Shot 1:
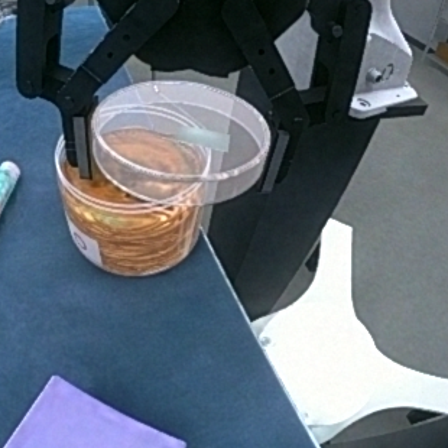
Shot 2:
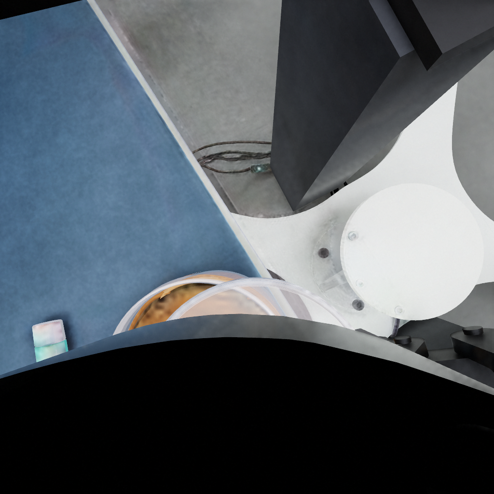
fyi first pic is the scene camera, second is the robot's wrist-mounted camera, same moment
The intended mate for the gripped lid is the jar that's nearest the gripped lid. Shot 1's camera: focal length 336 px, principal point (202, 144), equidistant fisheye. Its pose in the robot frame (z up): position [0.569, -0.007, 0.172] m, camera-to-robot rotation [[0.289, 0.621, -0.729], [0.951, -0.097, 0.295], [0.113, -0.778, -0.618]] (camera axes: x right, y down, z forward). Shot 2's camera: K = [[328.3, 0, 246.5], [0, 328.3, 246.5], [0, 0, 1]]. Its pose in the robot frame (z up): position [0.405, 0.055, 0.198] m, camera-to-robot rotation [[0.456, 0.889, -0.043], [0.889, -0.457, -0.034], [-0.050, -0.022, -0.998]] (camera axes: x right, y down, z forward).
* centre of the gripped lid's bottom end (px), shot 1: (179, 144)
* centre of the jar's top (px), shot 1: (132, 146)
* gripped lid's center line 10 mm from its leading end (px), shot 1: (181, 127)
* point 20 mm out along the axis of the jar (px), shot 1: (132, 113)
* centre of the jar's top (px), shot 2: (198, 377)
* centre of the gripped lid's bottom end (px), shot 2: (256, 385)
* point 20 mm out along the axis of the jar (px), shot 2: (187, 398)
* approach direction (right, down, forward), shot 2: [0.05, 0.02, 1.00]
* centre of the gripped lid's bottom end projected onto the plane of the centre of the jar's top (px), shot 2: (257, 378)
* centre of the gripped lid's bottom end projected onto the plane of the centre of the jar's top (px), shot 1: (178, 155)
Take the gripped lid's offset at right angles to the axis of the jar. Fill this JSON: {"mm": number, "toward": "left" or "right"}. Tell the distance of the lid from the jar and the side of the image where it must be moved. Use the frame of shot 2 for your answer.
{"mm": 23.0, "toward": "left"}
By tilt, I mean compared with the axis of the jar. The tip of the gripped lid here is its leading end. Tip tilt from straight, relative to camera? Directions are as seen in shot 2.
3.1° away from the camera.
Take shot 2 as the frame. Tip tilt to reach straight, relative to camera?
3.1° toward the camera.
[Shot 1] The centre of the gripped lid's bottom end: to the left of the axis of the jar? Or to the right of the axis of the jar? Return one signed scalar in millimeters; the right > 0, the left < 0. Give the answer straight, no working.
23.0
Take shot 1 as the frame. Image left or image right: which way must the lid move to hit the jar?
Image left
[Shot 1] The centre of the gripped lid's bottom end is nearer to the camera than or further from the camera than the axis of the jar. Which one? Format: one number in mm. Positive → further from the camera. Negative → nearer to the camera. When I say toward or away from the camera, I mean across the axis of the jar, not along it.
-6.4
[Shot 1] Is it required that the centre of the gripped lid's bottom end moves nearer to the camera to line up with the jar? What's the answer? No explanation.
no
